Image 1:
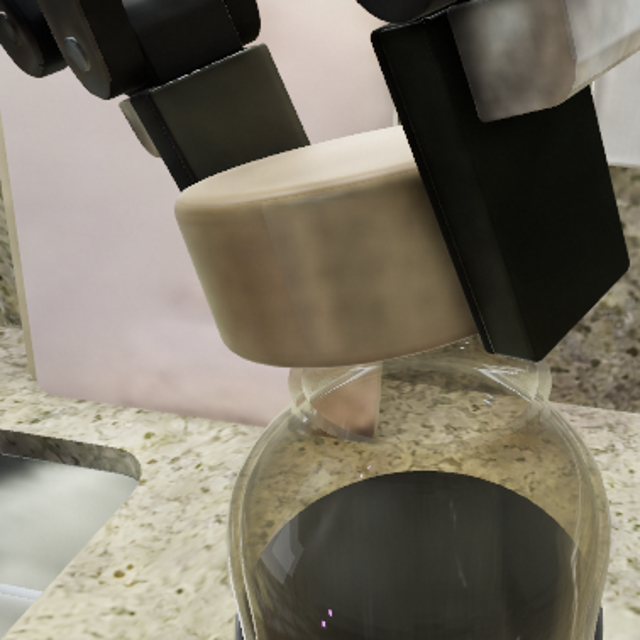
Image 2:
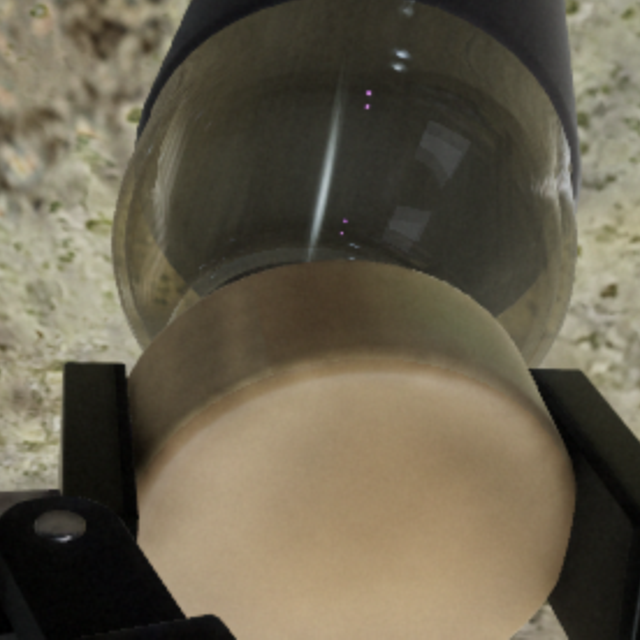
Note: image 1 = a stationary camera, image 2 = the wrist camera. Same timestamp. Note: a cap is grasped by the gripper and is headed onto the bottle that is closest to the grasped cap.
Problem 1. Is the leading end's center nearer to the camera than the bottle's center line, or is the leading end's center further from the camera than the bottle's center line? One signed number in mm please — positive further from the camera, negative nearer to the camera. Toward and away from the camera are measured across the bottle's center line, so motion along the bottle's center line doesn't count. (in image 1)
-1.2
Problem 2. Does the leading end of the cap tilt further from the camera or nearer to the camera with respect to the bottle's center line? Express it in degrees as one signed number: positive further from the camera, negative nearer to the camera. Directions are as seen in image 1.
-7
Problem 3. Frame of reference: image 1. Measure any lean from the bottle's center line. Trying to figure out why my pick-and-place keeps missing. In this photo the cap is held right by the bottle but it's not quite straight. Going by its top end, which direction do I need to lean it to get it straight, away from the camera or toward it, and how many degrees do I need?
Toward the camera, 7°
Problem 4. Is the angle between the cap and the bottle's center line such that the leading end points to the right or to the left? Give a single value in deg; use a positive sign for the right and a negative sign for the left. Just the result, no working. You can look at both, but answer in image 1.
12
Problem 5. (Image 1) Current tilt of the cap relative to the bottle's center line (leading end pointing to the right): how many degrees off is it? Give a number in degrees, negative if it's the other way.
12
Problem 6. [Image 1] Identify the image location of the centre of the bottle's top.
(421, 369)
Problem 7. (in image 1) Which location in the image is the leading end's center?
(398, 294)
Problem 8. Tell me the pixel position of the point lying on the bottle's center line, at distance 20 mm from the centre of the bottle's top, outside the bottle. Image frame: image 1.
(421, 251)
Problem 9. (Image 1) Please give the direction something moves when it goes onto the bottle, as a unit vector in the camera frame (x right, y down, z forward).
[-0.04, 0.87, 0.48]
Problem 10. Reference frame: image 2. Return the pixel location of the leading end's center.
(318, 430)
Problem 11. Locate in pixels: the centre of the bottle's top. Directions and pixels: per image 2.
(314, 379)
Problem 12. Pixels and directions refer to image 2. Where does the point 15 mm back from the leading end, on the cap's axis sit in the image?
(338, 512)
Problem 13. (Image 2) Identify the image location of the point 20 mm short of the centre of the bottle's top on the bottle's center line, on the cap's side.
(296, 482)
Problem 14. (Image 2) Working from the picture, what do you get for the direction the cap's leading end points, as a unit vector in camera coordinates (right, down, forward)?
[-0.01, -0.51, 0.86]
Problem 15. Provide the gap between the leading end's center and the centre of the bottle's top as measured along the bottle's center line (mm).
13.8 mm
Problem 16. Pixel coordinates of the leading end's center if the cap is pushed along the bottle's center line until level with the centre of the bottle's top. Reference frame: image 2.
(329, 361)
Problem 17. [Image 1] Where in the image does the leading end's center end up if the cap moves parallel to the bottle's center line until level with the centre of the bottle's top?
(399, 373)
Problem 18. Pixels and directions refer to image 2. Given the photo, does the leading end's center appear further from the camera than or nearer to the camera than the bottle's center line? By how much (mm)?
Nearer, 3.3 mm
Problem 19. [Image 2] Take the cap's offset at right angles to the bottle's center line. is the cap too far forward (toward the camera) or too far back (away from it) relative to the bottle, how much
too far forward, 3.3 mm
